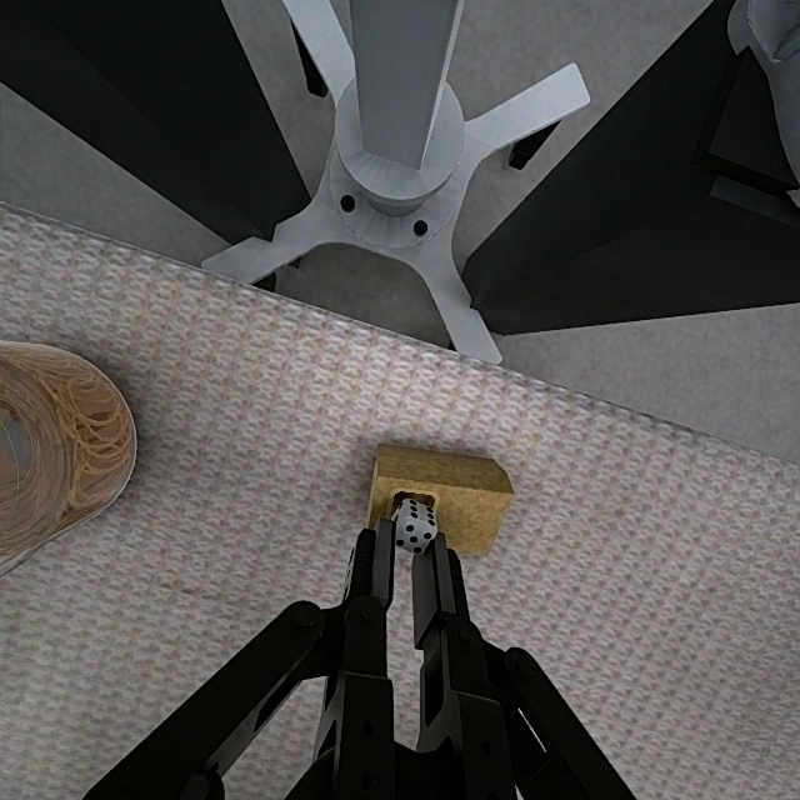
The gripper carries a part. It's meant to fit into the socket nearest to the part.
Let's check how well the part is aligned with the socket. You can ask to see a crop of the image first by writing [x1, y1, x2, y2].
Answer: [360, 450, 490, 580]
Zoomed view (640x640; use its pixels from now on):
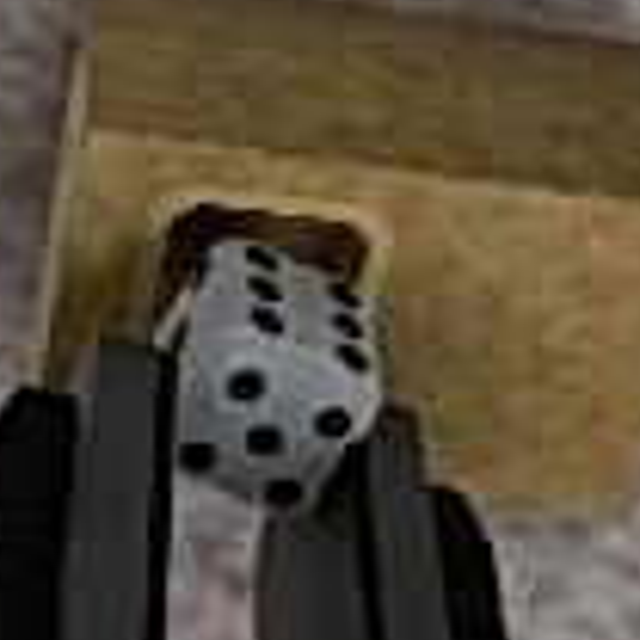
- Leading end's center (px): [255, 314]
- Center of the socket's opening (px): [257, 286]
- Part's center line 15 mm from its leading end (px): [265, 437]
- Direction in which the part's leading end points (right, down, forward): [-0.02, -0.38, 0.93]
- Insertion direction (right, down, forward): [0.00, -0.50, 0.87]
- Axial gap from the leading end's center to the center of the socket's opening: 3.1 mm
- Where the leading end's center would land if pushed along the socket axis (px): [254, 288]

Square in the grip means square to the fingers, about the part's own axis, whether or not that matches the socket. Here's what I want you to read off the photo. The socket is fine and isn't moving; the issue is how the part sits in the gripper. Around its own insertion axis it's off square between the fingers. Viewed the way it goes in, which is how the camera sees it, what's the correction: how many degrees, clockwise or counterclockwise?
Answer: 10 degrees counterclockwise

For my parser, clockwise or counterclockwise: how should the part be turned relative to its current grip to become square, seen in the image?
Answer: counterclockwise

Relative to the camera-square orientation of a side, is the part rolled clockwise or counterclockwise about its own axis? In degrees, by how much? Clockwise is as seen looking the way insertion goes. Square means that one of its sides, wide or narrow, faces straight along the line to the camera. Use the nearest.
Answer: Clockwise, 33°

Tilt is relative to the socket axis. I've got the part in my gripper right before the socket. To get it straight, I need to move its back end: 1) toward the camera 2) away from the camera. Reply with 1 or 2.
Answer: 2

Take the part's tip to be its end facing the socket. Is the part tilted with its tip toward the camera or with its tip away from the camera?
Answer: It's tilted 8° with its tip away from the camera.

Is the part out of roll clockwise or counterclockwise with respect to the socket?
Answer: Clockwise

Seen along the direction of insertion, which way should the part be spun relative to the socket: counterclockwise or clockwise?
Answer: It should be spun counterclockwise.
